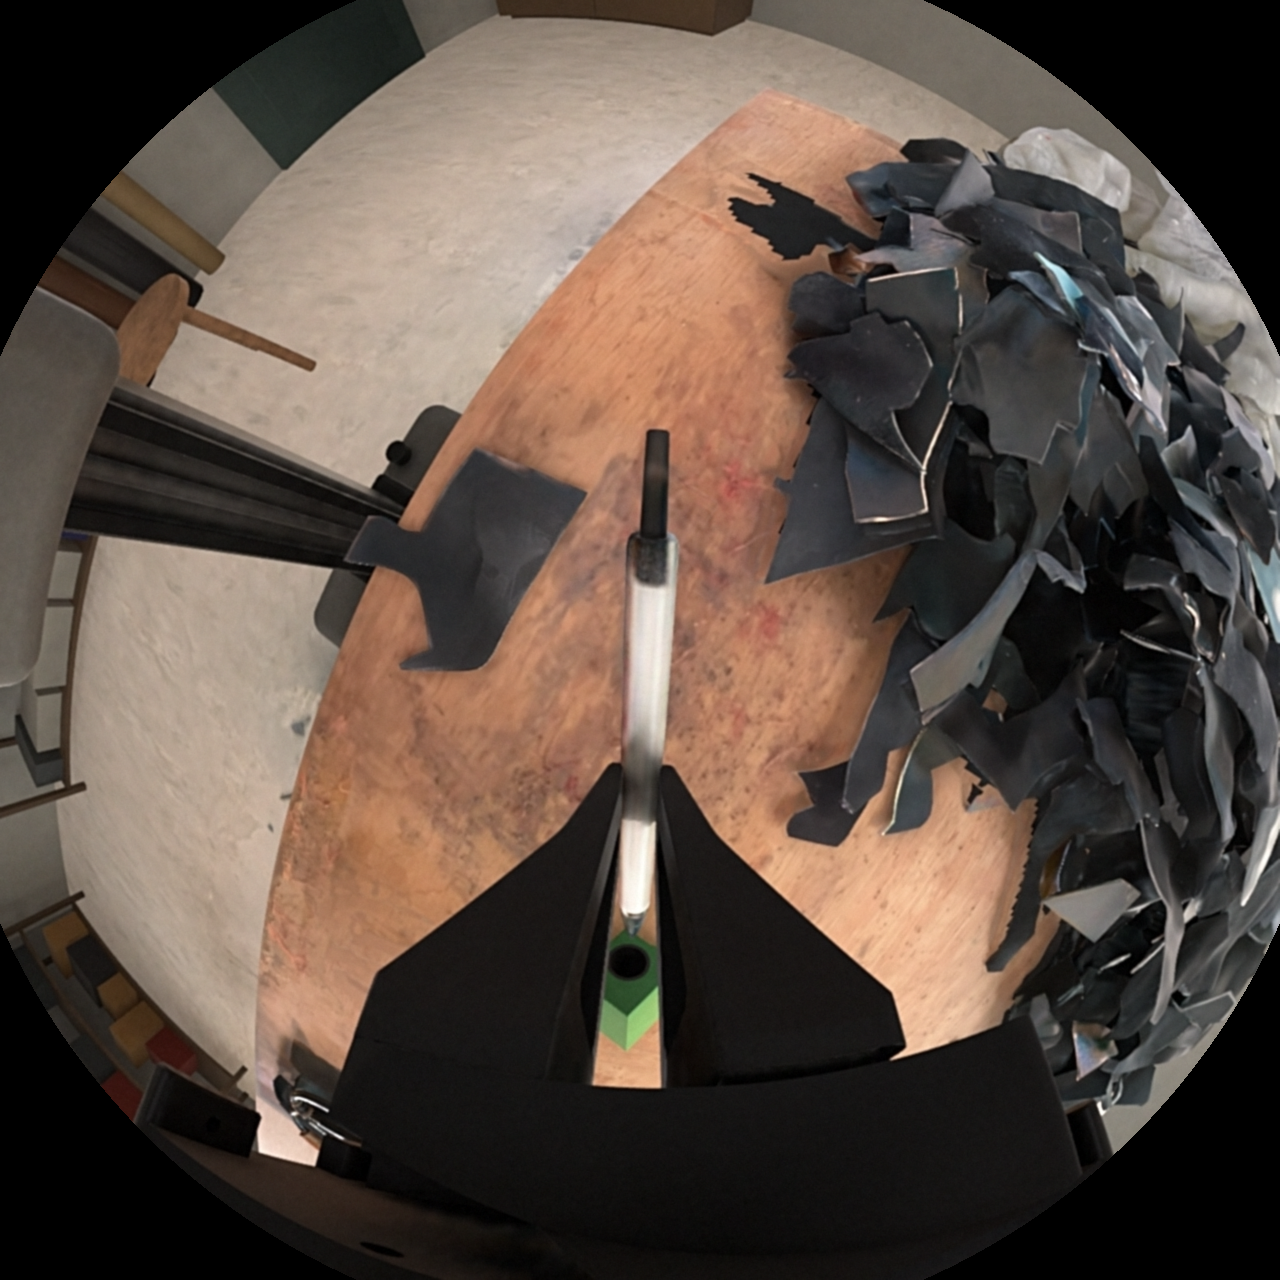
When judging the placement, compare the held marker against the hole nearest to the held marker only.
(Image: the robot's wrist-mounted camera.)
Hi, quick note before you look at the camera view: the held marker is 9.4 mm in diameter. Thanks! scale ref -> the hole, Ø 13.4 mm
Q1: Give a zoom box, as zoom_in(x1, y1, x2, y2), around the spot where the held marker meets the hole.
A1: zoom_in(570, 860, 700, 990)
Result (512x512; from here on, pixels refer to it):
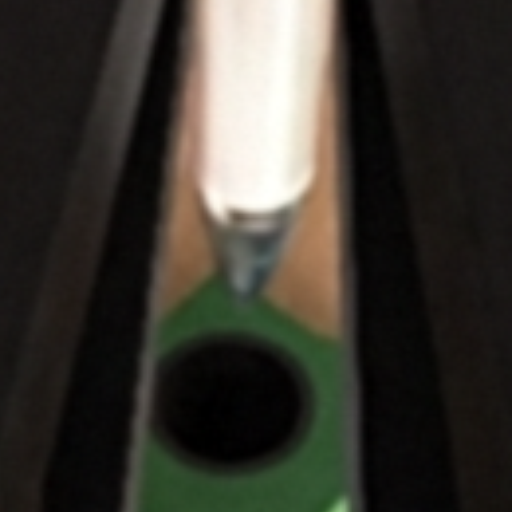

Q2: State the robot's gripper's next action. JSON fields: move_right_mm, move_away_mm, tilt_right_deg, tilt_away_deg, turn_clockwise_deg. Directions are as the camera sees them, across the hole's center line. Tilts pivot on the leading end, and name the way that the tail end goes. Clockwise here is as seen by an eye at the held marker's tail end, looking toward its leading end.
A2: {"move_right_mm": -0.8, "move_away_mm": -0.7, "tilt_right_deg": 0, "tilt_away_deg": -1, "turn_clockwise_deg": 0}

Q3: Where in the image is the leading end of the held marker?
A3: (243,311)

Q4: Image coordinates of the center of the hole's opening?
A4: (229,402)

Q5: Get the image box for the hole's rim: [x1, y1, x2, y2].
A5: [156, 341, 302, 464]

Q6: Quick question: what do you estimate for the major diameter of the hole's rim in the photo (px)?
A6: 147

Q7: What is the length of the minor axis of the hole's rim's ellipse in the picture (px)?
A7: 122

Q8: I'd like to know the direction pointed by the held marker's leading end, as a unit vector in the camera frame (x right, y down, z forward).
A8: [-0.04, 0.90, 0.44]

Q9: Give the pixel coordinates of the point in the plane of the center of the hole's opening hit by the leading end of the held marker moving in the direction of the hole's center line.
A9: (238,396)
